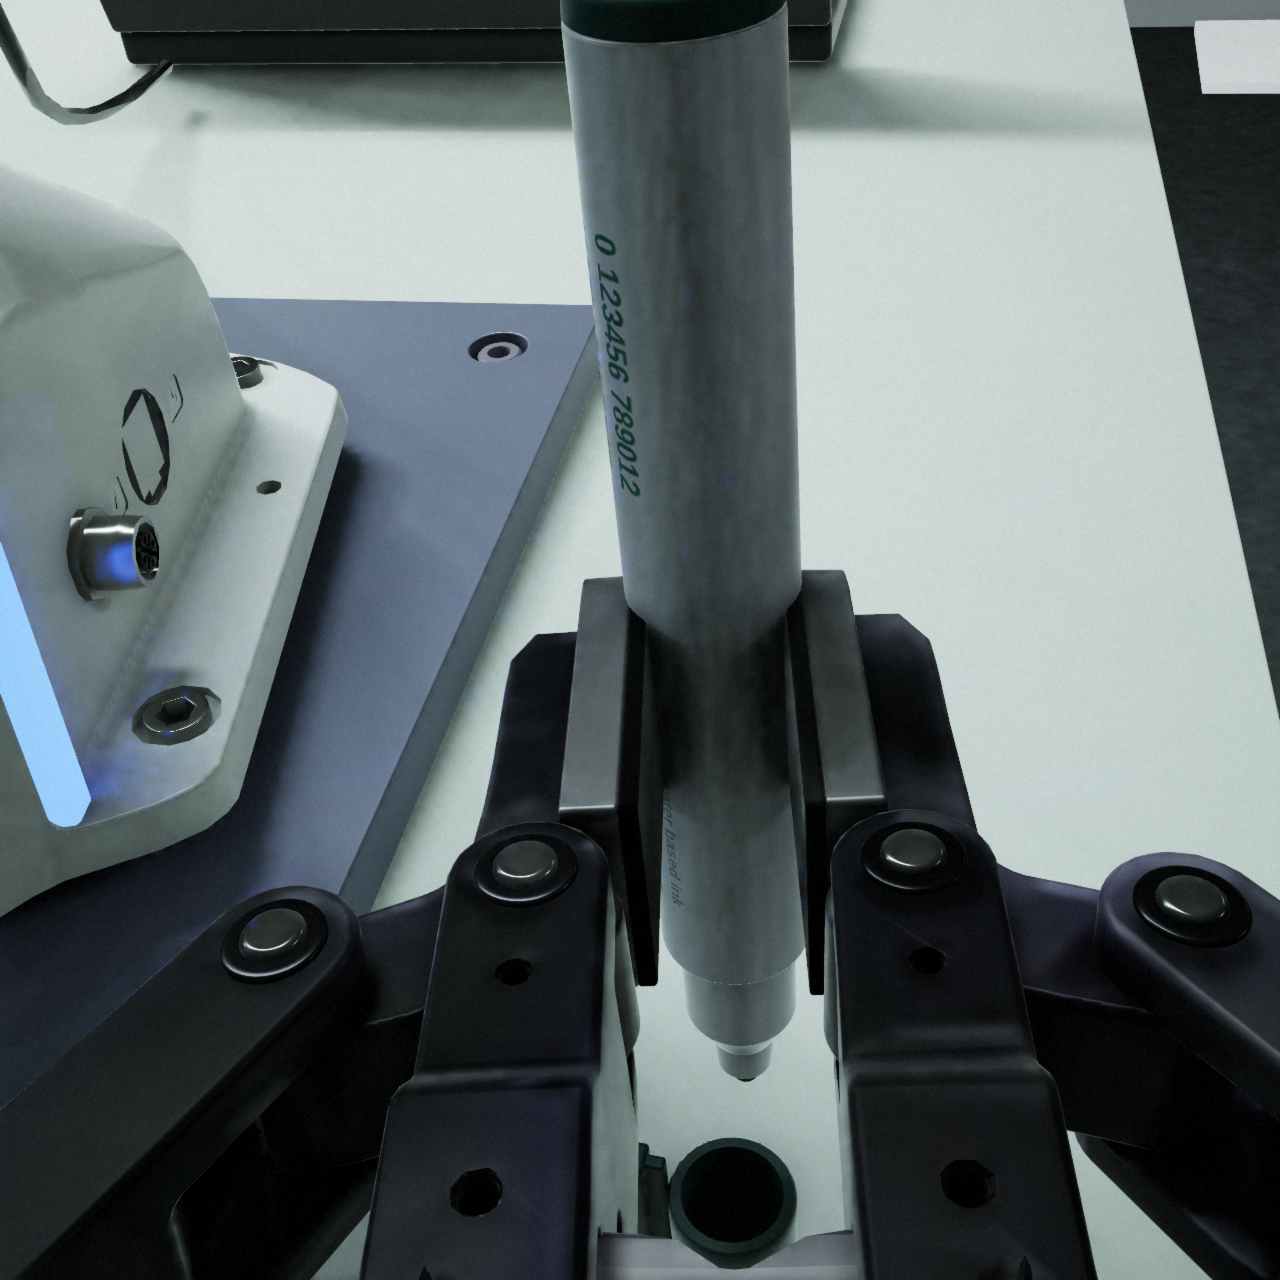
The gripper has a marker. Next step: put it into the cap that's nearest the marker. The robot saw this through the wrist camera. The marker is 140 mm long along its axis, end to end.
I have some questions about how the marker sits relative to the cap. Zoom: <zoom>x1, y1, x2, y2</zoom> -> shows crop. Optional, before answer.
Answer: <zoom>580, 890, 970, 1280</zoom>
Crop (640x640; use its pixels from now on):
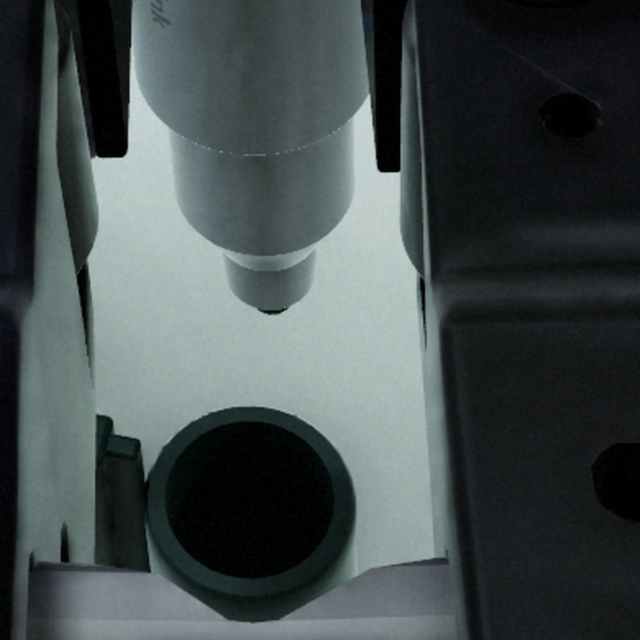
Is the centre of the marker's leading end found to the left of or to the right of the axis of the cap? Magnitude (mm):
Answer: Right, 3 mm
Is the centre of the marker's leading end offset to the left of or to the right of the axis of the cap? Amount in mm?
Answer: Right, 3 mm
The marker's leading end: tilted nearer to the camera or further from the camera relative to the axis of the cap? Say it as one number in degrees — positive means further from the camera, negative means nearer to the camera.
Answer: -0.8
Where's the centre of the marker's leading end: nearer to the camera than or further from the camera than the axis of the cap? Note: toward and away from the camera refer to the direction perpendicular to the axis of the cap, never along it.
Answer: Further
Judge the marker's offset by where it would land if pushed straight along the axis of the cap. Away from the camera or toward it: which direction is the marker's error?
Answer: Away from the camera.
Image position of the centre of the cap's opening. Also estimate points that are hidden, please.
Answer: (249, 498)
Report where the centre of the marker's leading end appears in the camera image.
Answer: (272, 303)
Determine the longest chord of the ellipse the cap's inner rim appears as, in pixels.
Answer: 170 px
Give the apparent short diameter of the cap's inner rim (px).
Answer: 157 px
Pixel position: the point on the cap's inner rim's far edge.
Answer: (243, 421)
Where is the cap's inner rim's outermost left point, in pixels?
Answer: (164, 503)
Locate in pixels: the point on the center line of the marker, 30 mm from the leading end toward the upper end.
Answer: (256, 57)
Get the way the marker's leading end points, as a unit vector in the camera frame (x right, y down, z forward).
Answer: [0.08, 0.78, 0.63]
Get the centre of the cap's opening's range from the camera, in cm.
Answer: 21.2 cm
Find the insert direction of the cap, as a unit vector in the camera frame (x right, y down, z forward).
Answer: [0.09, 0.77, 0.64]
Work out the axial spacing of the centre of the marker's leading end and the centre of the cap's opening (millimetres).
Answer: 17 mm
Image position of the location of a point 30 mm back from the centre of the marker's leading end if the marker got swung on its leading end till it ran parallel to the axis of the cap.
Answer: (256, 62)
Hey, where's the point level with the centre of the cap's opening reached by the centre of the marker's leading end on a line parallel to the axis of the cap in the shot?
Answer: (280, 423)
